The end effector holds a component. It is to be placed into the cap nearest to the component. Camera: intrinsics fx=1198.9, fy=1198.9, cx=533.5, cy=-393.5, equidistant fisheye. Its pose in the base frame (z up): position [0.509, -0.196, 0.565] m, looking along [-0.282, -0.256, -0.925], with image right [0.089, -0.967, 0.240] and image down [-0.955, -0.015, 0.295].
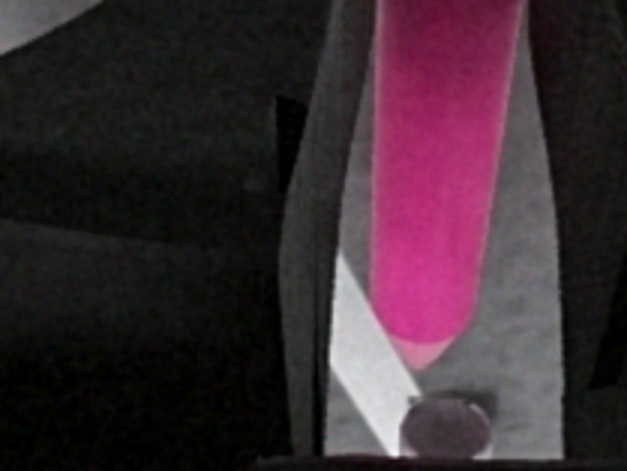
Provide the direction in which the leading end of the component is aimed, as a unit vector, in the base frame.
[-0.98, -0.03, -0.20]
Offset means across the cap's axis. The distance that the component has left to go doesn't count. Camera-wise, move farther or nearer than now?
Nearer
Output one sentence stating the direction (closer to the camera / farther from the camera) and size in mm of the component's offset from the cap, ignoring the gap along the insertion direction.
The component is 2.6 mm farther from the camera.
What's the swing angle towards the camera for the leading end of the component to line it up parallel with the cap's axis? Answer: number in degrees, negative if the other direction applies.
12
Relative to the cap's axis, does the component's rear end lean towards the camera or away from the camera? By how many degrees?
towards, 12 degrees
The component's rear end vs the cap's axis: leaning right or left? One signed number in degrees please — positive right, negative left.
1
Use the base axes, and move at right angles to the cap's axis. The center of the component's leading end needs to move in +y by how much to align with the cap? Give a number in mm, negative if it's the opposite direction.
-4.8
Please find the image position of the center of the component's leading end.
(417, 362)
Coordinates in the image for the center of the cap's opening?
(446, 431)
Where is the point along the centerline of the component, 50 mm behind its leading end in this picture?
(430, 206)
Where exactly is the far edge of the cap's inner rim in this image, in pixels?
(448, 400)
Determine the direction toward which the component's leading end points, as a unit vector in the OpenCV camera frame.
[-0.11, 0.88, 0.47]
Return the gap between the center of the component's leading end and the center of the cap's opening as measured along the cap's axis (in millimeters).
16.9 mm
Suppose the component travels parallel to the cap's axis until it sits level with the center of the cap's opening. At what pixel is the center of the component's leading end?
(414, 417)
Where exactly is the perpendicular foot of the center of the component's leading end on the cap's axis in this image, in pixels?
(450, 377)
